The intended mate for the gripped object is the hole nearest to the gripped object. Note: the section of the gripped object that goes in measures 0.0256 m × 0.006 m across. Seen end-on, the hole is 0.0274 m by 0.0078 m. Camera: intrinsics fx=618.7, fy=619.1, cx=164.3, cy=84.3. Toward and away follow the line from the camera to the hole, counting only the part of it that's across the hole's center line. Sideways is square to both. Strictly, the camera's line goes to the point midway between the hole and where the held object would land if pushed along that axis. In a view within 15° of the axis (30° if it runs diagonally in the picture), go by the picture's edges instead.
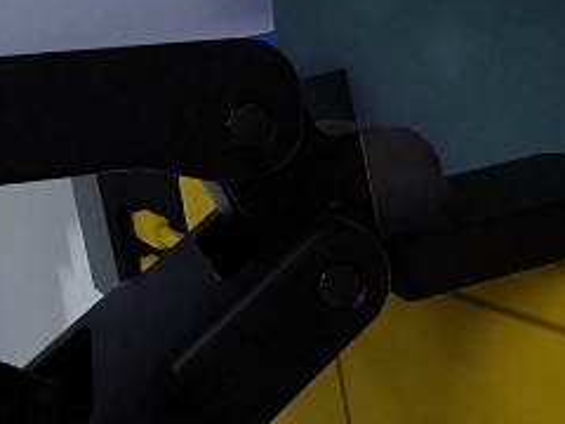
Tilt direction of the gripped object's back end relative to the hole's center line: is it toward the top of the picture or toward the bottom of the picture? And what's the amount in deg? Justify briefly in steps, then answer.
Leading end at [137, 242]
50 mm back along its center line: [204, 278]
If it were straight, that would be at [203, 273]
The difference has a component of 4.2 px toward the bottom of the picture
At about 3.64 px/mm, that's 4.2 / 3.64 = 1.2 mm
Its back end leans asin(1.2 / 50) = 1° that way, so its leading end points toward the top of the picture
Final answer: 1° down
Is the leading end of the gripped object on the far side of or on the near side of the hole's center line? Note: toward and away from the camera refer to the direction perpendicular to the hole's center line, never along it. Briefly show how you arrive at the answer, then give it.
Leading end at [137, 242], hole at [132, 240]
Gap along the axis ≈ 12.2 mm
Pushed straight in, it lands at [125, 236]
Its miss has a component of 7.4 px to the near side
Scale that way ≈ 2.45 px/mm
Offset = 7.4 / 2.45 = 3.0 mm
Final answer: Near side
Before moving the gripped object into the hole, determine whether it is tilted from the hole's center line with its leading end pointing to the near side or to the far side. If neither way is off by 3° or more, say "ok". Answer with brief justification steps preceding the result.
If it were straight, the gripped object would be seen about 24° from end-on
It's seen about 25° from end-on
Its back end leans 25 - 24 = 1° to the far side, so its leading end points to the near side
Final answer: ok
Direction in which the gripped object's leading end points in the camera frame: [-0.42, 0.03, 0.91]
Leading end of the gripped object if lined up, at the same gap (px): [144, 246]
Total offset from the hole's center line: 3.0 mm
